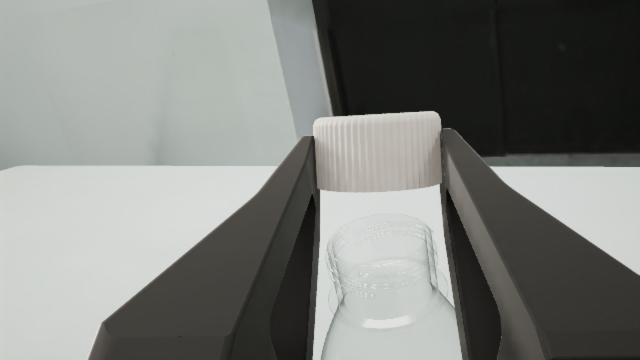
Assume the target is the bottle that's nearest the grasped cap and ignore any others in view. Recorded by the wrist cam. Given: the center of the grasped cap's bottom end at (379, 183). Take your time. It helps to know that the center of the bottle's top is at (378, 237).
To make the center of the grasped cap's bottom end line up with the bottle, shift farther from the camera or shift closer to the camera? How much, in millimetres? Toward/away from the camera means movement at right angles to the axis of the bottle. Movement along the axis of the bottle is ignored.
farther, 0.4 mm
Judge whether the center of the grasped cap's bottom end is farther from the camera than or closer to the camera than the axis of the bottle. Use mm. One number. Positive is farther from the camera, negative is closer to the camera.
-0.4
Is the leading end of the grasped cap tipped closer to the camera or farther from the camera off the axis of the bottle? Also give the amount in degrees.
closer, 17 deg
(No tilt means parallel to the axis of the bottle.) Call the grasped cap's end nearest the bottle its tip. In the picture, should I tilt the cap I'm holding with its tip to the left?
No
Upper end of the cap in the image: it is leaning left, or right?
right
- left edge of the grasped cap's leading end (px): (315, 186)
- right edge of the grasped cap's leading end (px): (443, 180)
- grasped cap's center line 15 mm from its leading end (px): (376, 122)
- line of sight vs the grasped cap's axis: 83 deg
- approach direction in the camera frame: [0.18, 0.90, 0.39]
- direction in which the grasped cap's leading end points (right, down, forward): [0.06, 0.99, 0.12]
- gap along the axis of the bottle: 15.6 mm
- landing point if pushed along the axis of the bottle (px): (387, 237)
